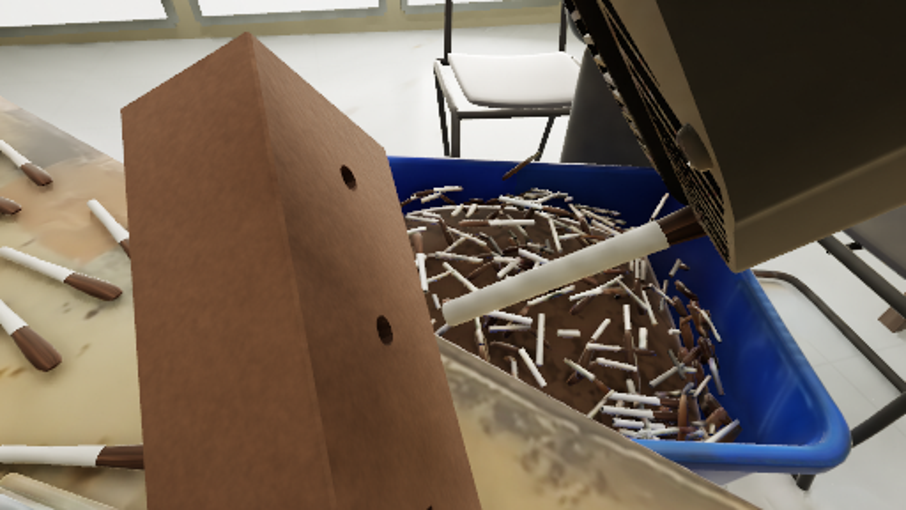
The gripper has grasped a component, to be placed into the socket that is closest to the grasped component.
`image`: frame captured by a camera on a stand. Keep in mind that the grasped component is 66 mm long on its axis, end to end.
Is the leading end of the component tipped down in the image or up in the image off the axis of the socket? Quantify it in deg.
1.5° down

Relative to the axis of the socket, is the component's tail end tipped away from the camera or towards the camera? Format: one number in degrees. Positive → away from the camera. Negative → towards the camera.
-1.7

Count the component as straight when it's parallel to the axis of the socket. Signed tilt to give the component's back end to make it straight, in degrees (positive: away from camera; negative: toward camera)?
+1.7°

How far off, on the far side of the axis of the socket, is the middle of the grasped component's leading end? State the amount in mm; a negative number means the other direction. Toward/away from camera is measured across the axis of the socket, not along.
2

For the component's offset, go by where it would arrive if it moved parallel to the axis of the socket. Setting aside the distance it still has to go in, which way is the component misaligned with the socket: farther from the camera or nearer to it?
Farther

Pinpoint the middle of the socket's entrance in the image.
(384, 330)

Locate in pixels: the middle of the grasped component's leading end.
(447, 315)

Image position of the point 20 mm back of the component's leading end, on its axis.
(546, 277)

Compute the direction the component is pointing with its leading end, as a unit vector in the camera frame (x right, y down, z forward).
[-0.88, 0.37, 0.28]

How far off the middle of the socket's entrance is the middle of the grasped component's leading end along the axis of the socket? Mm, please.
12 mm

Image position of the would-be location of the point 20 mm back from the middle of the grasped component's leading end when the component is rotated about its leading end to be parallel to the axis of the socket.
(548, 279)

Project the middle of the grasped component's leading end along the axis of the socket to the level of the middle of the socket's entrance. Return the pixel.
(391, 335)
